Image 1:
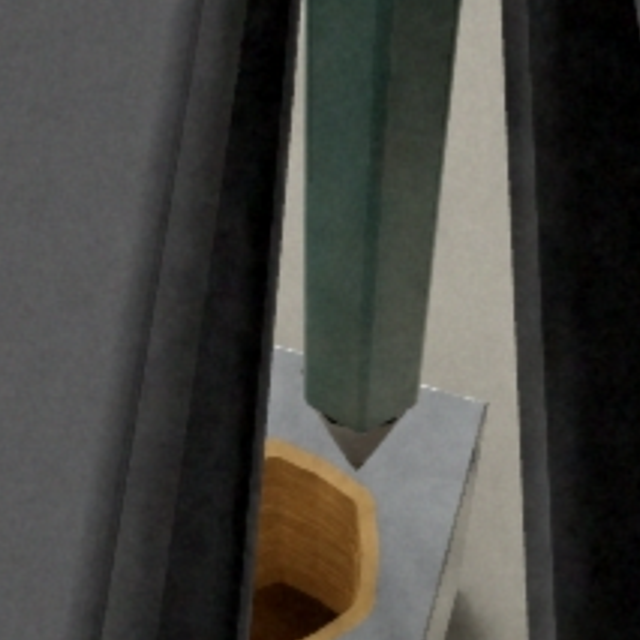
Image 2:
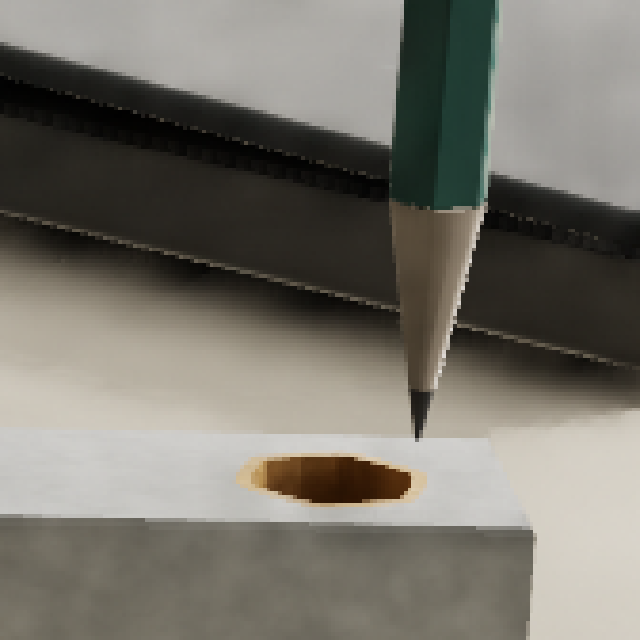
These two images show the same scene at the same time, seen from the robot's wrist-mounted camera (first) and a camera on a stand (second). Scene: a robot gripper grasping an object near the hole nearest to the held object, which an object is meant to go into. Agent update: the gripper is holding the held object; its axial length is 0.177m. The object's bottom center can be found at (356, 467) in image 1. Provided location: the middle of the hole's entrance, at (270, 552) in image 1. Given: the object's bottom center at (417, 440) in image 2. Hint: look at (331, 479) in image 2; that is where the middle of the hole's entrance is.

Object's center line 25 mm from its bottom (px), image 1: (363, 331)
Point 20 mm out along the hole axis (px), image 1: (266, 459)
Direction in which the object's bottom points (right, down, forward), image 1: [-0.04, 0.51, 0.86]
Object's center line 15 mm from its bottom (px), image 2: (434, 239)
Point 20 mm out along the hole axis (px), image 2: (348, 214)
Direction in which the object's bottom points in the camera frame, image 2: [-0.05, 0.94, 0.33]
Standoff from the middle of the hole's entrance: 0.4 cm
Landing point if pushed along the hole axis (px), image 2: (413, 497)
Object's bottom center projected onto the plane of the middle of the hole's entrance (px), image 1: (355, 487)
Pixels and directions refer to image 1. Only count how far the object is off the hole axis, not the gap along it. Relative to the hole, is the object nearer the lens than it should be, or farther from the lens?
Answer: Farther
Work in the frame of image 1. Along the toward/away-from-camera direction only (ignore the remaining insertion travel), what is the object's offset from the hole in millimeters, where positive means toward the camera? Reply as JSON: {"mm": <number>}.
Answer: {"mm": -4}
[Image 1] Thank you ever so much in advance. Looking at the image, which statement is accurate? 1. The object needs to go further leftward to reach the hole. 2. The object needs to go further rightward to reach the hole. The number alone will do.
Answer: 1
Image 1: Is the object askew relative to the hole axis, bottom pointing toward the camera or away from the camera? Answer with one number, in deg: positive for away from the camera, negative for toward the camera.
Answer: -1
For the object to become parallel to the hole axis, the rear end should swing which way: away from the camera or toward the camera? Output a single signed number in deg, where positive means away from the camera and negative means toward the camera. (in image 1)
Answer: -1
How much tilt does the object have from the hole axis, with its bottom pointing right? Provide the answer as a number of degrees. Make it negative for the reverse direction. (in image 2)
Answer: -1
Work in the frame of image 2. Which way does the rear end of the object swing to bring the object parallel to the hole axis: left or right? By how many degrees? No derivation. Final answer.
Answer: 1 deg left
